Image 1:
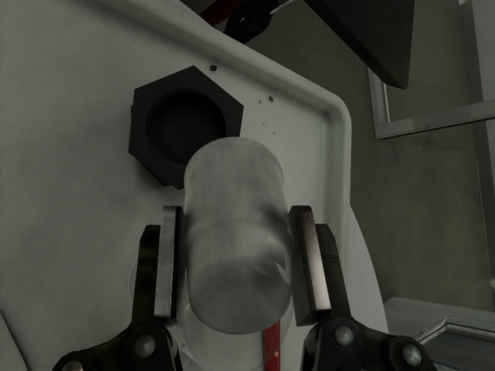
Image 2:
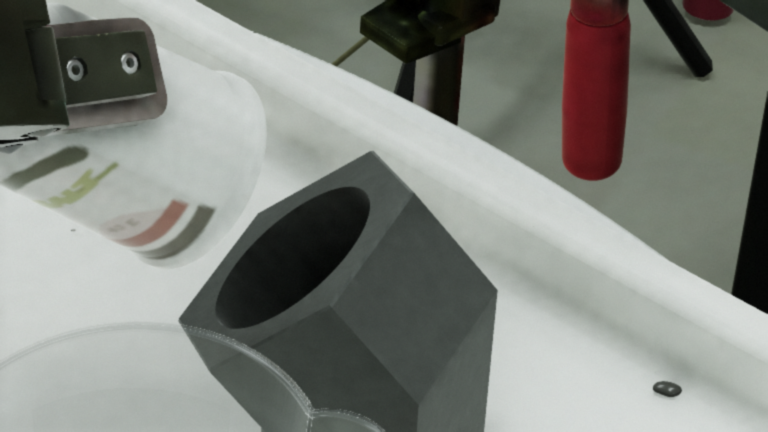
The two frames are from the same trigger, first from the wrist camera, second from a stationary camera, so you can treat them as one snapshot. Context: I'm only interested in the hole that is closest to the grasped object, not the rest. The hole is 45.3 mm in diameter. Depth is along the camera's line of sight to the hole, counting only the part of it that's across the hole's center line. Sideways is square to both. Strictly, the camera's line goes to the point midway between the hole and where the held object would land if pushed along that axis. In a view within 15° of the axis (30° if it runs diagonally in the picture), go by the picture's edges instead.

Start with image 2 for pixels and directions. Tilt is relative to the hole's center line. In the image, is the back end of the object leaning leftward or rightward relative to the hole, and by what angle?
Leftward, 19°
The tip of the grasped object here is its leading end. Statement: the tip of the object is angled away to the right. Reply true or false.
true
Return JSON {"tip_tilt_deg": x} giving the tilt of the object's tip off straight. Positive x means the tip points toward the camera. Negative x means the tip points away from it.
{"tip_tilt_deg": -16}
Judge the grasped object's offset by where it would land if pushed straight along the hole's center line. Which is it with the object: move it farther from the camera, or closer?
Move it farther from the camera, 36 mm.
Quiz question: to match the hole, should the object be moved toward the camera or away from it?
Away from it
